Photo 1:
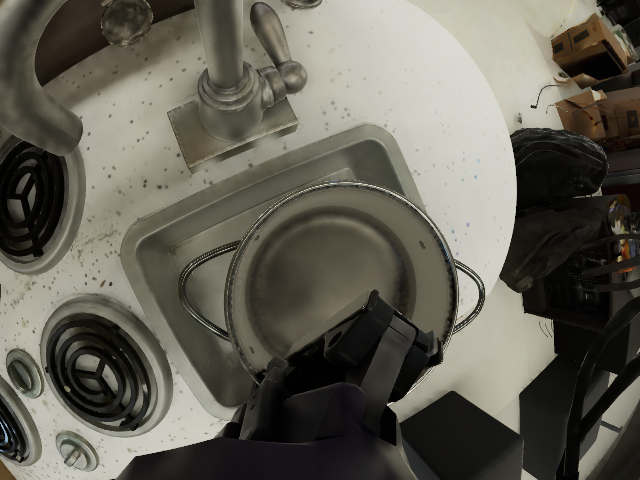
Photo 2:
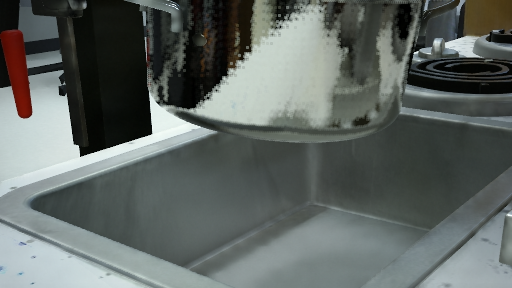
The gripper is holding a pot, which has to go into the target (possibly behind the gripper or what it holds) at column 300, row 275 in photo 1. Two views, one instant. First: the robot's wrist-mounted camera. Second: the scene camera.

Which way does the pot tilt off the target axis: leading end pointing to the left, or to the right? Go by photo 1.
right

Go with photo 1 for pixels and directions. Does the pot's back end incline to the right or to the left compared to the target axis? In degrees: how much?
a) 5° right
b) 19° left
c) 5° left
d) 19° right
c

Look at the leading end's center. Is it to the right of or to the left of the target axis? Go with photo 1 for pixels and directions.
right

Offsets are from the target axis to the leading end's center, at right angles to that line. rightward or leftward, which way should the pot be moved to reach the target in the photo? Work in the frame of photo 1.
leftward

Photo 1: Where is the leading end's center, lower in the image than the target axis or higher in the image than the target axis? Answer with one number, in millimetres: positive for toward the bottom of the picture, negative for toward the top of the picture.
9

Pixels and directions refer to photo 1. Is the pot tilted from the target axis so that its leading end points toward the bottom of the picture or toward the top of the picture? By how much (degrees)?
down, 5°

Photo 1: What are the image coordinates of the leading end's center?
(330, 292)

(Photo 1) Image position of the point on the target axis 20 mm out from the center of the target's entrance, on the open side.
(305, 279)

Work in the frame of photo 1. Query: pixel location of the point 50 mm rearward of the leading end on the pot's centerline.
(347, 302)

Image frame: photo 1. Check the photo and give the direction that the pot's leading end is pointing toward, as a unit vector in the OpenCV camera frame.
[-0.14, 0.07, 0.99]

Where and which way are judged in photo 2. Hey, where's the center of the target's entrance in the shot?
(311, 164)

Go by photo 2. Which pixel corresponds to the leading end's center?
(272, 109)

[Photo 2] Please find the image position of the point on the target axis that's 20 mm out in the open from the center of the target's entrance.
(311, 124)

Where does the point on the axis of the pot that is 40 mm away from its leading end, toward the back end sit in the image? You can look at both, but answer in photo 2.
(280, 25)

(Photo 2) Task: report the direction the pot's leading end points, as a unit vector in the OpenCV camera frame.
[-0.09, 0.94, 0.32]

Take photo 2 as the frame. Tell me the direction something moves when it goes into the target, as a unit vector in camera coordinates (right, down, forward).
[0.03, 0.96, 0.29]

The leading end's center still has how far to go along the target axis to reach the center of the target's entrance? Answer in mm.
28 mm

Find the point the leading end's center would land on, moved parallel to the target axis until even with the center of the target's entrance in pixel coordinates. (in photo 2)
(273, 165)

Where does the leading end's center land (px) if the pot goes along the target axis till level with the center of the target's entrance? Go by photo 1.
(321, 285)

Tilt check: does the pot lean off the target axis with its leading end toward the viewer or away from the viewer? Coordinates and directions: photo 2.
away

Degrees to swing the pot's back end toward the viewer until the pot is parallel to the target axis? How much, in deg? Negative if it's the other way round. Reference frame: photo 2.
-2
